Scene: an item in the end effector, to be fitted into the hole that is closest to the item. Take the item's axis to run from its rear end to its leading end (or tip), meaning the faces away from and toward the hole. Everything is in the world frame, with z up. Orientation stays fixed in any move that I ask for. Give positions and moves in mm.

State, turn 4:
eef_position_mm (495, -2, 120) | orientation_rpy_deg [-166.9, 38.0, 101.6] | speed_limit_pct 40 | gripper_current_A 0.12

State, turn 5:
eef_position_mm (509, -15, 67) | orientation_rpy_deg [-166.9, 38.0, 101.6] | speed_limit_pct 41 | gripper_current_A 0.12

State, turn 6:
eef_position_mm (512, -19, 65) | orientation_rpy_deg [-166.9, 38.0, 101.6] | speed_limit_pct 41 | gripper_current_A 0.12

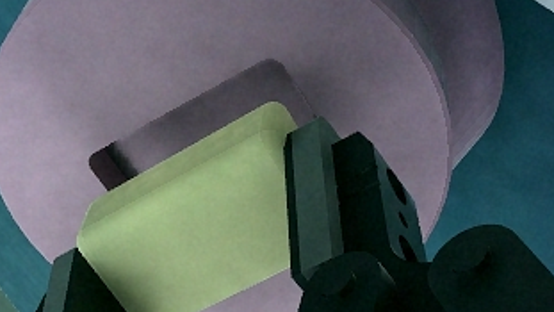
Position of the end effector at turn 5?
(509, -15, 67)
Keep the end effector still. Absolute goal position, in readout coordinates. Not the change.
(512, -19, 65)
